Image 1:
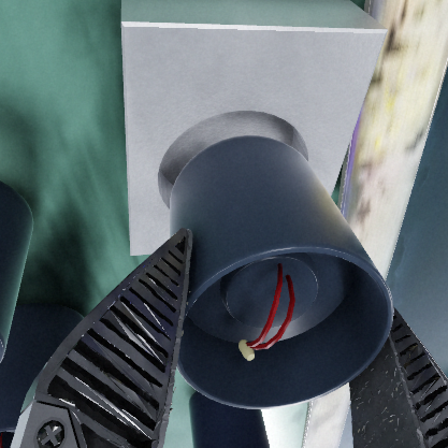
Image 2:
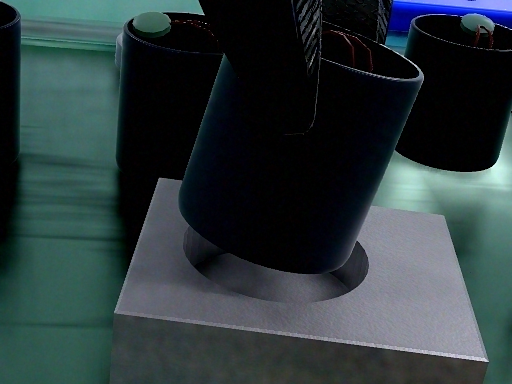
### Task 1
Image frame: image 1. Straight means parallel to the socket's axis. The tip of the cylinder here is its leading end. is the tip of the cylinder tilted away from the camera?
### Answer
yes

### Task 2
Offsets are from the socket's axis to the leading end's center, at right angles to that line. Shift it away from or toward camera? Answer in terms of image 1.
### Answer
Toward
